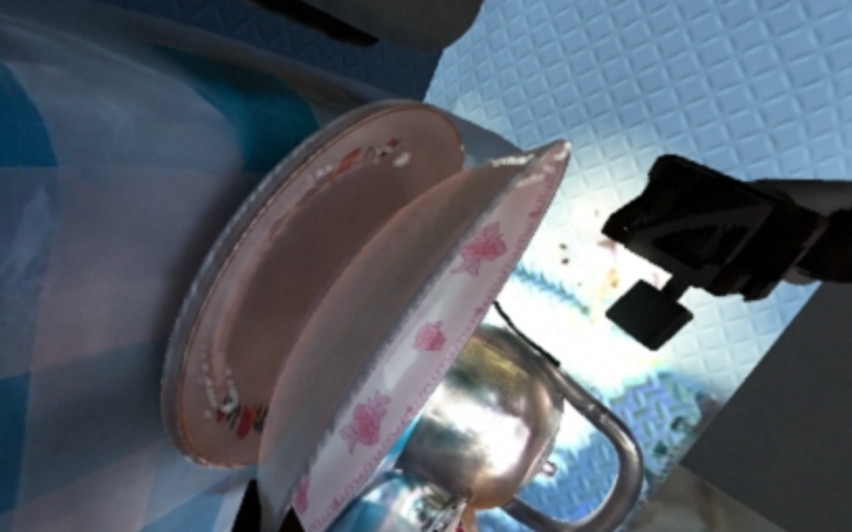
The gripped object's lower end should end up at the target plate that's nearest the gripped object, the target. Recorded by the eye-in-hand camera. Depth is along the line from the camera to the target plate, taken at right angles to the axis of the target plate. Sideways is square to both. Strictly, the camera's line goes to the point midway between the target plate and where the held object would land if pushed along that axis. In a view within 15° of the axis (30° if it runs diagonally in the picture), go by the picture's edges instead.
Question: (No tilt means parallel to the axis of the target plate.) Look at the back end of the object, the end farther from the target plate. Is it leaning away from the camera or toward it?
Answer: Away
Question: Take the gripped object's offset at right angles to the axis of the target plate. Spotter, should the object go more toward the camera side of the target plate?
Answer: No
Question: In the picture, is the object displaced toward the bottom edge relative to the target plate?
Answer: No
